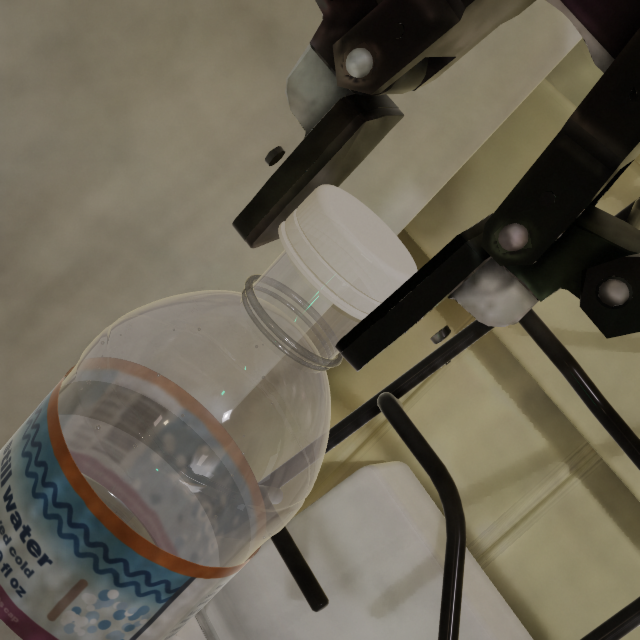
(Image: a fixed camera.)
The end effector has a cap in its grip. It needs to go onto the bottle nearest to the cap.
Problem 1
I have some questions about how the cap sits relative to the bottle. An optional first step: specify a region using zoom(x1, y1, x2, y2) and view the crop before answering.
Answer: zoom(170, 150, 450, 430)
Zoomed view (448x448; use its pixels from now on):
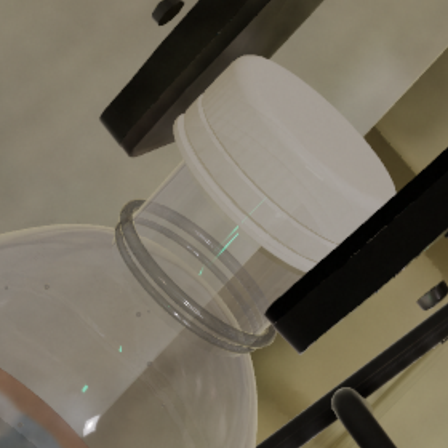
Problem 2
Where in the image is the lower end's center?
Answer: (257, 194)
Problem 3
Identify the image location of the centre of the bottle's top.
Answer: (203, 266)
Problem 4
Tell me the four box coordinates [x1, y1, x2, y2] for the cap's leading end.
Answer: [172, 115, 338, 276]
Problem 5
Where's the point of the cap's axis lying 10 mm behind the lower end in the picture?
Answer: (309, 141)
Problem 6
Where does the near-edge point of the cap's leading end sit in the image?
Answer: (232, 221)
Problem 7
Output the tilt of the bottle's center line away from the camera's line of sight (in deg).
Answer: 72 degrees
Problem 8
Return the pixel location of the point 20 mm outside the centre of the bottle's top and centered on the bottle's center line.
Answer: (297, 165)
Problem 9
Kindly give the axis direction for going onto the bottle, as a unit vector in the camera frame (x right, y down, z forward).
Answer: [-0.65, 0.70, 0.30]
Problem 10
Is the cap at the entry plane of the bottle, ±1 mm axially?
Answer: No
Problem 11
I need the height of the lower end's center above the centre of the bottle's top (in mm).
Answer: 16.3 mm
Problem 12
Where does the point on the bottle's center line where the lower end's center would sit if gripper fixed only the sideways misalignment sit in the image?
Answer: (279, 184)
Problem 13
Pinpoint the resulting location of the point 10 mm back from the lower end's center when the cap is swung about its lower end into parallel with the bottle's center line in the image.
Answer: (308, 139)
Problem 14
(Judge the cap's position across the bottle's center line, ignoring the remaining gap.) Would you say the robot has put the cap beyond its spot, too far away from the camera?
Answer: No
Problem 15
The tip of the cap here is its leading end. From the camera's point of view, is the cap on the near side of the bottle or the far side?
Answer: The near side.
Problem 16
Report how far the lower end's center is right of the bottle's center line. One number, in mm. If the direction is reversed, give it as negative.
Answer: -1.3
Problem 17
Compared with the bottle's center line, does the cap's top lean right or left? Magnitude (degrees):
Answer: Right, 1 degree
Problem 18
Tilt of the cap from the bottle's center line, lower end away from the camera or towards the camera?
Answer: Away
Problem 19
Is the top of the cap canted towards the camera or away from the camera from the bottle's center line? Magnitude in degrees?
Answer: Towards, 3 degrees
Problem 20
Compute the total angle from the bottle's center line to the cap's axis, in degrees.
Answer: 3 degrees
